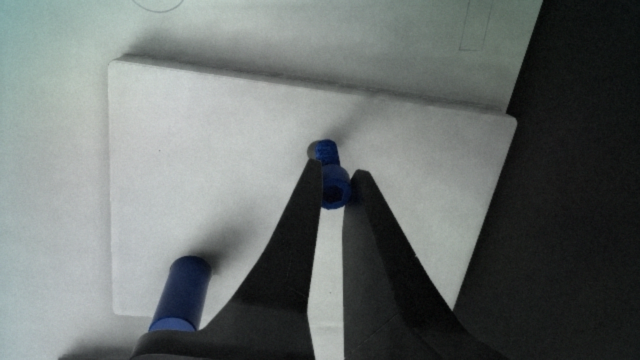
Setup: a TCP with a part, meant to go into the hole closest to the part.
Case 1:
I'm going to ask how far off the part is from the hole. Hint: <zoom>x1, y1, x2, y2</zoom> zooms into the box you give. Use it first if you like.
<zoom>260, 100, 360, 200</zoom>
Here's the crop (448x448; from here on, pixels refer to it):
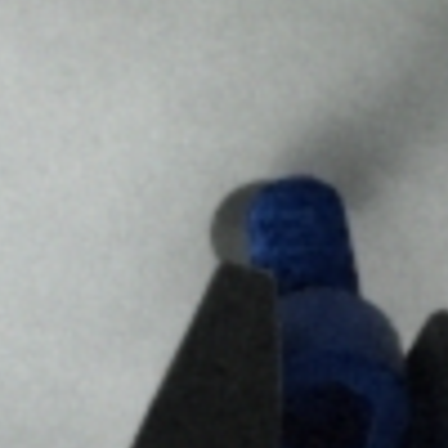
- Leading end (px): (295, 214)
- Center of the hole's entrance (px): (265, 232)
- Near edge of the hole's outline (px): (247, 184)
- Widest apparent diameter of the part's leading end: 99 px
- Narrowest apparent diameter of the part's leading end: 84 px
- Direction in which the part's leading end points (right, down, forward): [-0.06, -0.57, 0.82]
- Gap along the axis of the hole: 2.0 mm
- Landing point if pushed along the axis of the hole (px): (292, 207)
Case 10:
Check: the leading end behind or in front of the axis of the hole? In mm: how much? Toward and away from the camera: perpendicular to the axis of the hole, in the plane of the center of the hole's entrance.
In front, 1.3 mm
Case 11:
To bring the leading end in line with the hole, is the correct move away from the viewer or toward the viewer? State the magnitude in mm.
Away, 1.3 mm
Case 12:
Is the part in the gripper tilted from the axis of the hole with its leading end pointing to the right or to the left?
Right
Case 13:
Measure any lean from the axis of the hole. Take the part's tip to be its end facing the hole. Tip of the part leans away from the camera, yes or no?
No
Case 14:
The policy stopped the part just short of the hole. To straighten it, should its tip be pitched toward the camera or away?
Its tip should be pitched away from the camera.
